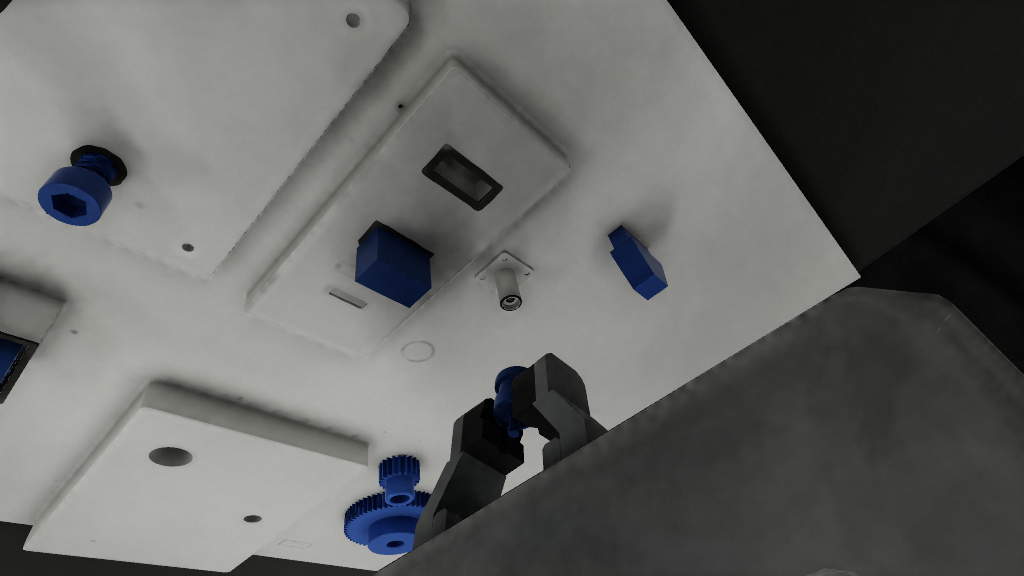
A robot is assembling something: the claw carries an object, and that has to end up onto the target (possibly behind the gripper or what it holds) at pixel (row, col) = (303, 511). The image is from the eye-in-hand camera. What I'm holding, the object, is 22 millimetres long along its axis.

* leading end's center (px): (517, 382)
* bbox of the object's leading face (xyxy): [495, 364, 539, 398]
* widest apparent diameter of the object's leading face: 45 px
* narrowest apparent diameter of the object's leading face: 33 px
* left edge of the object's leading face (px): (495, 384)
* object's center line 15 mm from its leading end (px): (515, 415)
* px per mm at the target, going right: 2.7
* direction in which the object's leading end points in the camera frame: [0.04, -0.53, 0.85]
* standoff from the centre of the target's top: 32.6 mm
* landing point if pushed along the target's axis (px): (502, 311)
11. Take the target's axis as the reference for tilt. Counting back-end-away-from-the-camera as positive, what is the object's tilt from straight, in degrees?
-14 degrees
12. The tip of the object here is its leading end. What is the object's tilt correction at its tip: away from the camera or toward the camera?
The tip needs 14° toward the camera.
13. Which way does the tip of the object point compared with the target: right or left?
Right
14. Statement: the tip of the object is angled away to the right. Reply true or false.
true
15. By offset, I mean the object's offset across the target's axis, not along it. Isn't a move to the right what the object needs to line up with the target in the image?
Yes
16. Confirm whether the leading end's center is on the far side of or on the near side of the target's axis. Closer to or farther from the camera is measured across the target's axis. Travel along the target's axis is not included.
far side
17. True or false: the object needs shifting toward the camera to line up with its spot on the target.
True
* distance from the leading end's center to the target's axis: 4.8 mm
